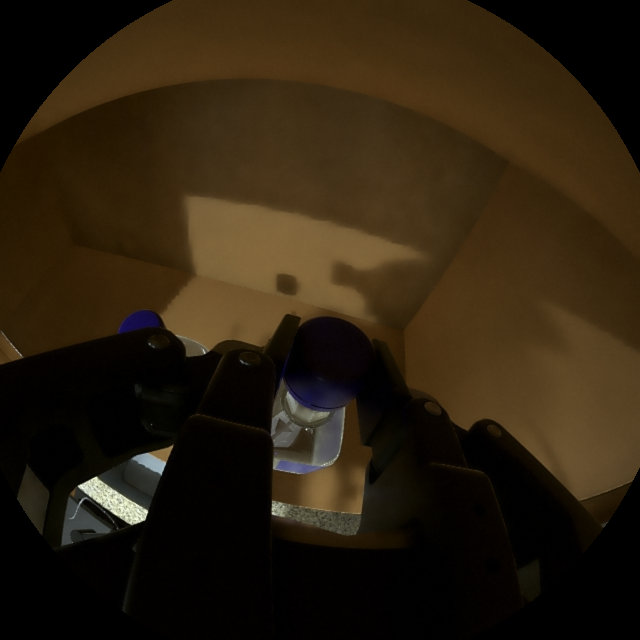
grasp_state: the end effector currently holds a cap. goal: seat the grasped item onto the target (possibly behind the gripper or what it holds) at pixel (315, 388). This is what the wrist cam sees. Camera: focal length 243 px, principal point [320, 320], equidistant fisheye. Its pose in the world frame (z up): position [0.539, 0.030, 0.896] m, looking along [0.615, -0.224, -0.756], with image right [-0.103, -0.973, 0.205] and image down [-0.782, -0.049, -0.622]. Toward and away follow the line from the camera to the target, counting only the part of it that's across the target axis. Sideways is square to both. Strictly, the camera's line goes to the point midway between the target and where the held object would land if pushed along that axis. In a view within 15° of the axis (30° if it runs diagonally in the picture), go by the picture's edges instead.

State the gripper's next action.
Tilt the cap's top 5.1° closer to the camera, pivoting on its lower end. Move the cap 5.6 mm farther from the camera. Then guide it straight on.

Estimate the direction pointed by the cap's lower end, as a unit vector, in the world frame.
[-0.07, 0.06, -1.00]

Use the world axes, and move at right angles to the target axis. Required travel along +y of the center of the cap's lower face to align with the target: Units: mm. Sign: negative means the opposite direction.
-2.8

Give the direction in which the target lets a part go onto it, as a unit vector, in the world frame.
[0.00, 0.00, -1.00]

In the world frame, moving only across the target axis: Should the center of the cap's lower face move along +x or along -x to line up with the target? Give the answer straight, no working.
+x

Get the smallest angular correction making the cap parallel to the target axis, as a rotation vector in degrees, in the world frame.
[-3, -4, 0]

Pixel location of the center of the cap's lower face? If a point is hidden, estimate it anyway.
[321, 375]

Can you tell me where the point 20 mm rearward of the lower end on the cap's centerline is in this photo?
[337, 344]

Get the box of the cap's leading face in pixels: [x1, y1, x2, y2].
[282, 343, 358, 412]

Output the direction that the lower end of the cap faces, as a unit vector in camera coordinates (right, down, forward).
[-0.26, 0.67, 0.70]

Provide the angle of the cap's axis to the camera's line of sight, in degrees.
34.0°

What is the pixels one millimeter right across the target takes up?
2.1

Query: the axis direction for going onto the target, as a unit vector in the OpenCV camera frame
[-0.21, 0.62, 0.76]

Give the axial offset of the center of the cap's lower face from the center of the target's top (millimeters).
24.8 mm
